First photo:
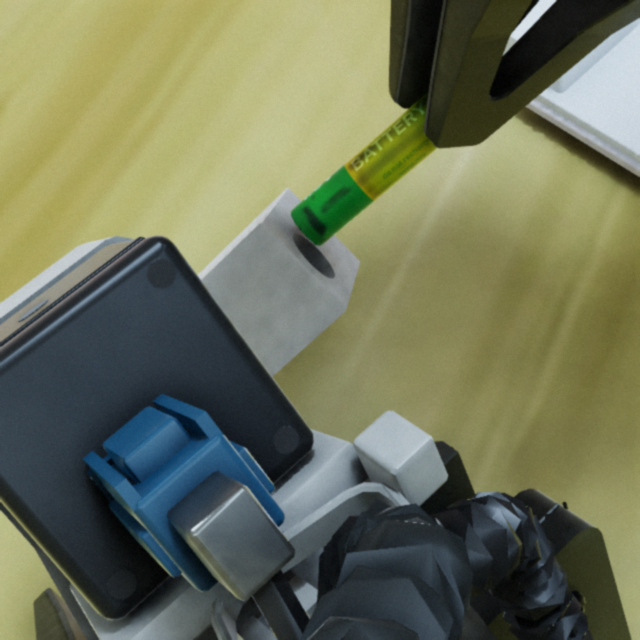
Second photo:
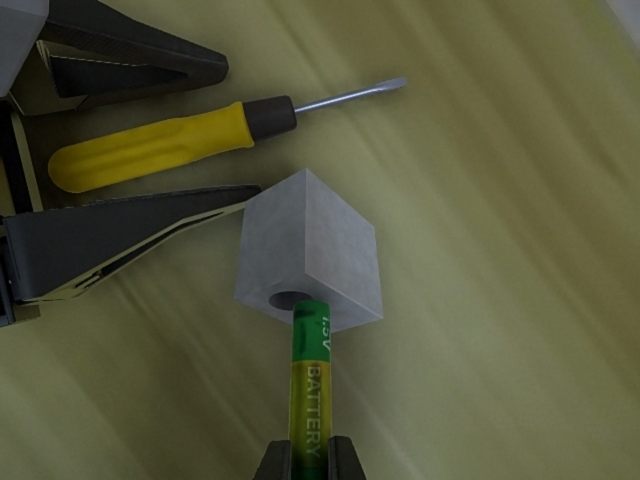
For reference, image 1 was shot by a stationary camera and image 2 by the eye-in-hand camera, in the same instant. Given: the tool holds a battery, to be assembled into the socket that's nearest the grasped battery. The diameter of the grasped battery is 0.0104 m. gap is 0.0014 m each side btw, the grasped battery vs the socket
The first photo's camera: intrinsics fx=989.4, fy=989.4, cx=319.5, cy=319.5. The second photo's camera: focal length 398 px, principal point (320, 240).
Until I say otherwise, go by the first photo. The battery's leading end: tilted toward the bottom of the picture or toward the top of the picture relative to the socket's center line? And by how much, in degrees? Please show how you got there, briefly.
Leading end at (304, 229)
30 mm back along its center line: (408, 140)
If it were straight, that would be at (403, 135)
The difference has a component of 6.8 px toward the bottom of the picture
At about 4.69 px/mm, that's 6.8 / 4.69 = 1.4 mm
Its back end leans asin(1.4 / 30) = 3° that way, so its leading end points toward the top of the picture
=> 3° up
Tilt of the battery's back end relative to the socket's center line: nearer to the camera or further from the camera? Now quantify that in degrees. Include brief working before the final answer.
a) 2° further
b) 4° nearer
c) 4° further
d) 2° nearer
If it were straight, the battery would be seen about 75° from end-on
It's seen about 79° from end-on
Its back end leans 79 - 75 = 4° further from the camera, so its leading end points nearer to the camera
=> c
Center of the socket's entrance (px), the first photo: (314, 255)
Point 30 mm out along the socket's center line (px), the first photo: (413, 162)
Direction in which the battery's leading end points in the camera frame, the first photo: [-0.75, 0.62, 0.24]
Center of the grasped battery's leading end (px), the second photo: (311, 305)
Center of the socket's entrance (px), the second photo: (291, 301)
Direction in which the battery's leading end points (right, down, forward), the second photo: [0.00, -0.87, 0.49]
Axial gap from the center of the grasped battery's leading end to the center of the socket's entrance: 2.1 mm
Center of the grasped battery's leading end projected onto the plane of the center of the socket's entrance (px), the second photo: (311, 299)
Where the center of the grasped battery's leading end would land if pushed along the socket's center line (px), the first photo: (298, 235)
